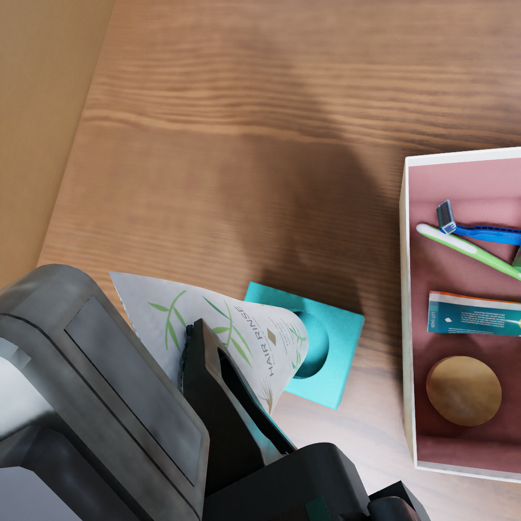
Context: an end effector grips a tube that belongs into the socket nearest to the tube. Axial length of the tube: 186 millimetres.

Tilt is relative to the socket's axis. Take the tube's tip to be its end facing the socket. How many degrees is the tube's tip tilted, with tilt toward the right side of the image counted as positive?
-3°
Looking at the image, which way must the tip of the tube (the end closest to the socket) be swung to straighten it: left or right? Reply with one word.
right
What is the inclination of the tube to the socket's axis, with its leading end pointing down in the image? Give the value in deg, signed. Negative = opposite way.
-5
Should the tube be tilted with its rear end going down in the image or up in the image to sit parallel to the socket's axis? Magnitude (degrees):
Up, 5°
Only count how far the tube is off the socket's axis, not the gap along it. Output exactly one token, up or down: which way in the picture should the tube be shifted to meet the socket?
down
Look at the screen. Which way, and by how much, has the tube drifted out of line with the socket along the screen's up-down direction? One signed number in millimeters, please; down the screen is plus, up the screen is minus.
-1.2 mm
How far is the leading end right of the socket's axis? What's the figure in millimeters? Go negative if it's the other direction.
-11.3
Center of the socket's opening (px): [295, 343]
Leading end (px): [274, 341]
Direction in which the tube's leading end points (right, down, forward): [0.22, 0.12, 0.97]
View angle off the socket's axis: 10°
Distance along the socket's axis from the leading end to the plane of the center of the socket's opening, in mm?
Unclear from nearly end-on: about 0 to 34 mm. A look from the side would help.
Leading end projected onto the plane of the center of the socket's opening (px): [281, 341]
